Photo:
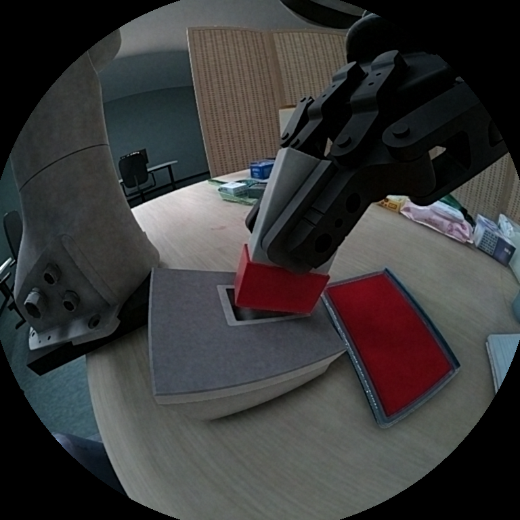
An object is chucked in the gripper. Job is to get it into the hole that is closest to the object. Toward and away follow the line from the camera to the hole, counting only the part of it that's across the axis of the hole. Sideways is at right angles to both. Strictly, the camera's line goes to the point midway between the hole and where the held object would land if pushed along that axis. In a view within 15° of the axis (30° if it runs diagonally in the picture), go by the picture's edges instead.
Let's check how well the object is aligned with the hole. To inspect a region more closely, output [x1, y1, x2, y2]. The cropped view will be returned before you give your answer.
[170, 240, 310, 380]
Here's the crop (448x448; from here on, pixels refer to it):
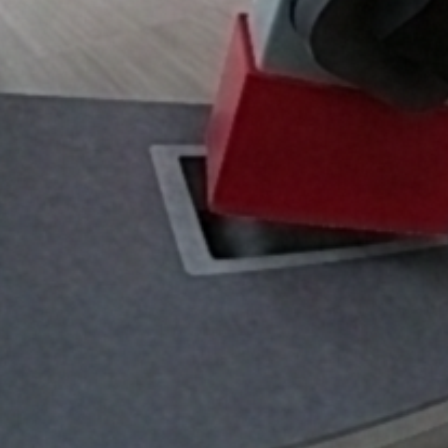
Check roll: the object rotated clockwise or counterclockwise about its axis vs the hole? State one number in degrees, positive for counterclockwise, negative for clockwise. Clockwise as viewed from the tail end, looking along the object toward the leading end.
-16
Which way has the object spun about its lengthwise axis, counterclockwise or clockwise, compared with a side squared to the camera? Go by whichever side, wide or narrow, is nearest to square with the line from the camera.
Counterclockwise
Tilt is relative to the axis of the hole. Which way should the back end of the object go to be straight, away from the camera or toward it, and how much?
Toward the camera, 4 degrees.
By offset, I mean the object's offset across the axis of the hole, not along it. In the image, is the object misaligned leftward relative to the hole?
No
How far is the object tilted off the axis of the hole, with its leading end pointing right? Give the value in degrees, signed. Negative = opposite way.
7
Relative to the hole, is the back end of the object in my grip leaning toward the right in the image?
No
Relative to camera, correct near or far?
Far
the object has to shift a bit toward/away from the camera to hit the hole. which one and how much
away, 1.2 mm
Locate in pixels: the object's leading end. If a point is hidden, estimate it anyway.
(327,187)
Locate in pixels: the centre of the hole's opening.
(308,199)
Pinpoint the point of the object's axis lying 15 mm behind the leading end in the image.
(359,106)
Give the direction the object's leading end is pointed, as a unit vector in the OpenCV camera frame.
[-0.27, 0.86, 0.43]
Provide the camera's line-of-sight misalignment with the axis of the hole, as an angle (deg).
49°
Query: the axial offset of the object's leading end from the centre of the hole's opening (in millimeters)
5.1 mm
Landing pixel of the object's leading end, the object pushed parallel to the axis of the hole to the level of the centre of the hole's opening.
(314,208)
